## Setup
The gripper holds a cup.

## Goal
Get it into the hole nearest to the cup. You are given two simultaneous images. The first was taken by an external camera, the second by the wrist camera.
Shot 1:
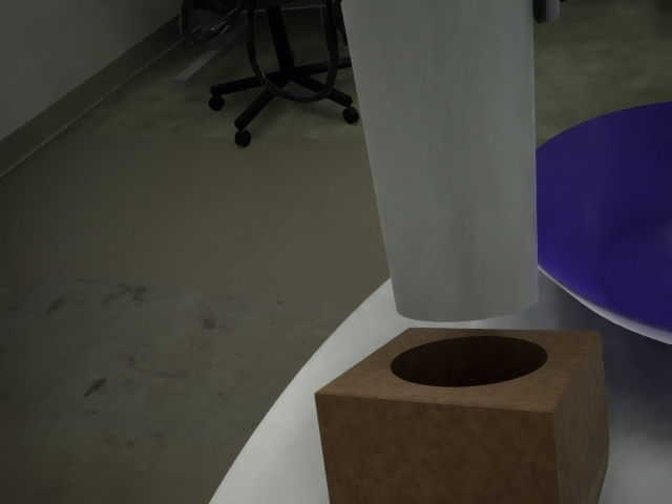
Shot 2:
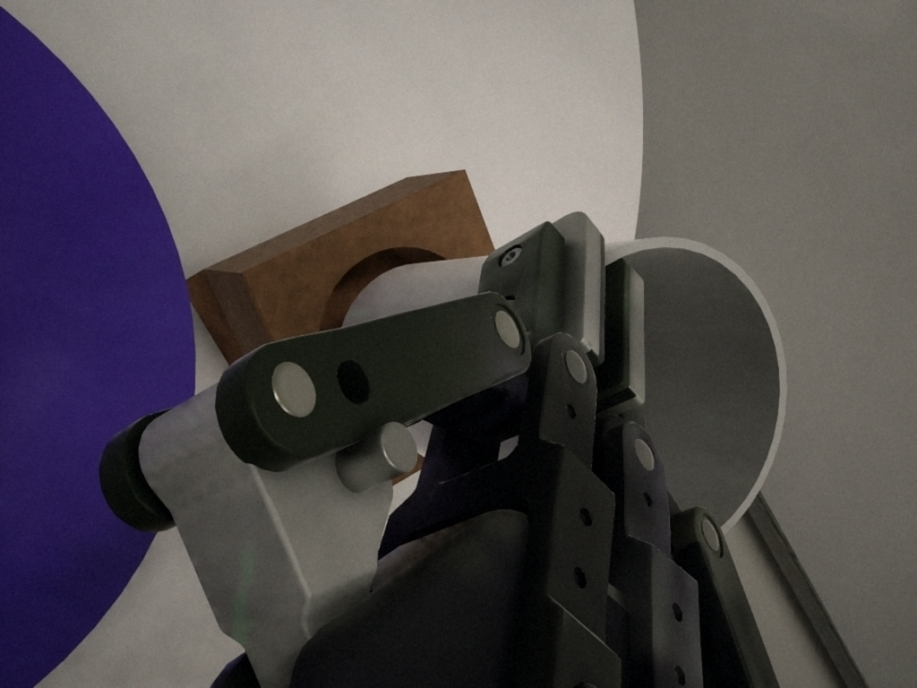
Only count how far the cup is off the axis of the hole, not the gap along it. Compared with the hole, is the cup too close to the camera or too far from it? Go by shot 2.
Too close

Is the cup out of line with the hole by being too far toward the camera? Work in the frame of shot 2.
Yes

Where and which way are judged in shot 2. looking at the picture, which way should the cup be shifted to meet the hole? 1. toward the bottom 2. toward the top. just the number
2
